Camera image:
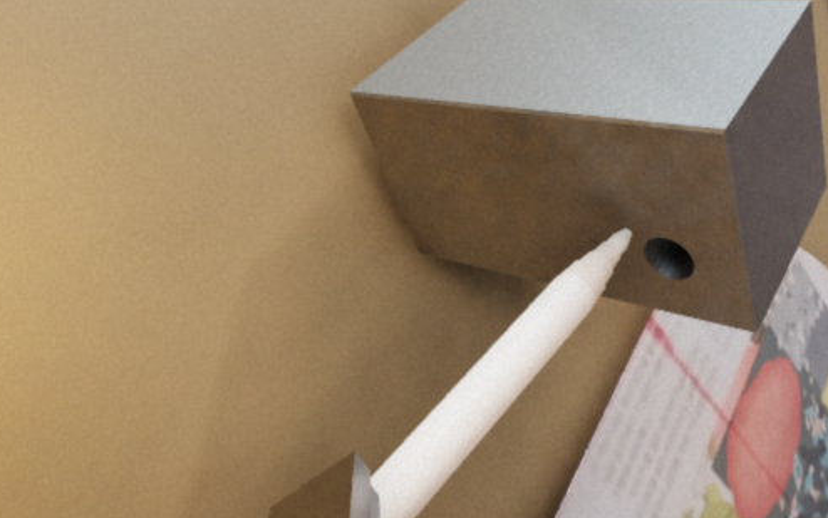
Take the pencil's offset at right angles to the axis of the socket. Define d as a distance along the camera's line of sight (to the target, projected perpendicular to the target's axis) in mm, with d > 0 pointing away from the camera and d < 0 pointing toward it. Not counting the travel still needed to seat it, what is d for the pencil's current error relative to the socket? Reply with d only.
-2.8
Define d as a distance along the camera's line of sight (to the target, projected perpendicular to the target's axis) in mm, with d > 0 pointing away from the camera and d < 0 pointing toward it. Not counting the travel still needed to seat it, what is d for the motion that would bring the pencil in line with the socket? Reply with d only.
2.8
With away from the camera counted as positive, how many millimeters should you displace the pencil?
2.8 mm
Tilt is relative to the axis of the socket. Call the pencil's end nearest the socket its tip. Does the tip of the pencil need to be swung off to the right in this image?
No.
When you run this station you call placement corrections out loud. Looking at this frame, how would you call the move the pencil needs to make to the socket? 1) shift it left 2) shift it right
2
